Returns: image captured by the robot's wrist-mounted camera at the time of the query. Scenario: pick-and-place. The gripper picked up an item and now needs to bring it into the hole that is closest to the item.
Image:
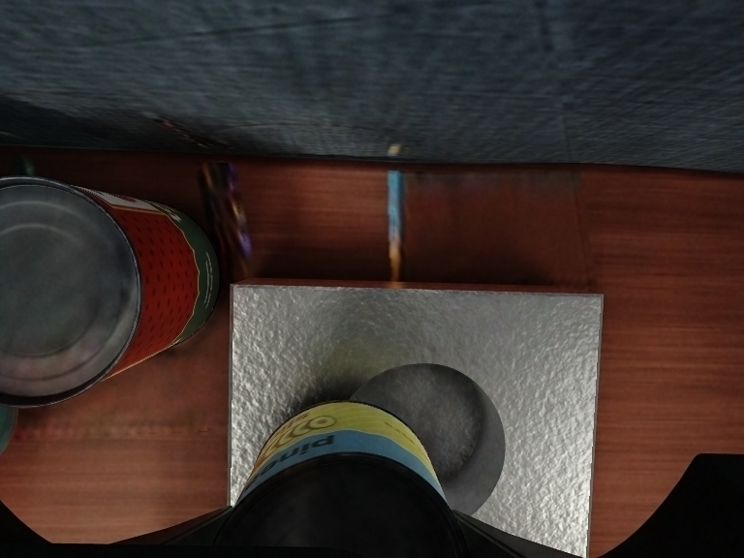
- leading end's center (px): (343, 492)
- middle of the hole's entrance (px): (419, 449)
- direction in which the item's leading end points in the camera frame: [-0.03, -0.01, 1.00]
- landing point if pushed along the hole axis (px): (344, 474)

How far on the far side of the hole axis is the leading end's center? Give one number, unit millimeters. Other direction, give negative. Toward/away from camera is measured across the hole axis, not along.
+4.7

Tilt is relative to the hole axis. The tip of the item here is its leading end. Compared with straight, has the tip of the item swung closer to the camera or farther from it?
farther

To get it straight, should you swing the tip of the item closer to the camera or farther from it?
closer
